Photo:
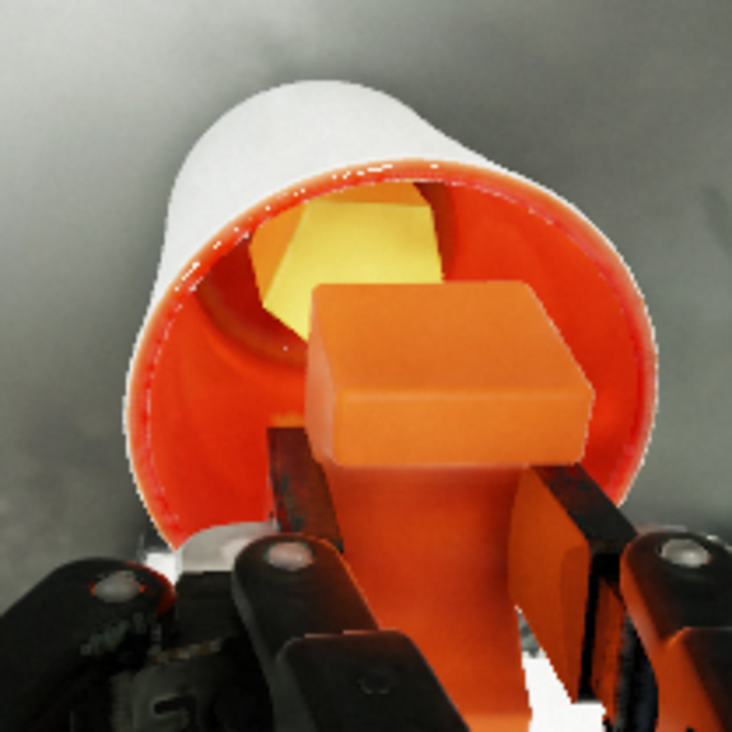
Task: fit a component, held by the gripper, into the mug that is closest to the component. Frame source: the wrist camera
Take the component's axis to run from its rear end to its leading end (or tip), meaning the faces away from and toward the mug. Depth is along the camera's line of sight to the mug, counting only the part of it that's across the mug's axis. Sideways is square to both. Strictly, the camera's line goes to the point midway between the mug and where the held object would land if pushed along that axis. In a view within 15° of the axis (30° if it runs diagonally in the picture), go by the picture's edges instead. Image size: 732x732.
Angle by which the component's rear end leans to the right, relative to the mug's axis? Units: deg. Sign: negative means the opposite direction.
-3
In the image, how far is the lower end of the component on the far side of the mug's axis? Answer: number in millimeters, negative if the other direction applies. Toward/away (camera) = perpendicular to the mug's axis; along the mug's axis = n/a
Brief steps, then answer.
Leading end at (401, 466), mug at (393, 422)
Gap along the axis ≈ 24.9 mm
Pushed straight in, it lands at (372, 393)
Its miss has a component of 33.9 px nearer to the camera
Scale that way ≈ 5.31 px/mm
Offset = 33.9 / 5.31 = 6.4 mm
So: -6.4
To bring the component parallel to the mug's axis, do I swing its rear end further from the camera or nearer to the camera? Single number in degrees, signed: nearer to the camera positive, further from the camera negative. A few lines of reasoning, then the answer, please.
If it were straight, the component would be seen about 31° from end-on
It's seen about 36° from end-on
Its rear end leans 36 - 31 = 5° further from the camera, so its leading end points nearer to the camera
So: 5
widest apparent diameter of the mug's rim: 501 px
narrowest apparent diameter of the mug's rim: 438 px
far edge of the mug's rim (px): (469, 611)
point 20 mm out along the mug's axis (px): (417, 480)
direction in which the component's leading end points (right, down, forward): [-0.03, -0.49, 0.87]
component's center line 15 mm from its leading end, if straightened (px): (422, 519)
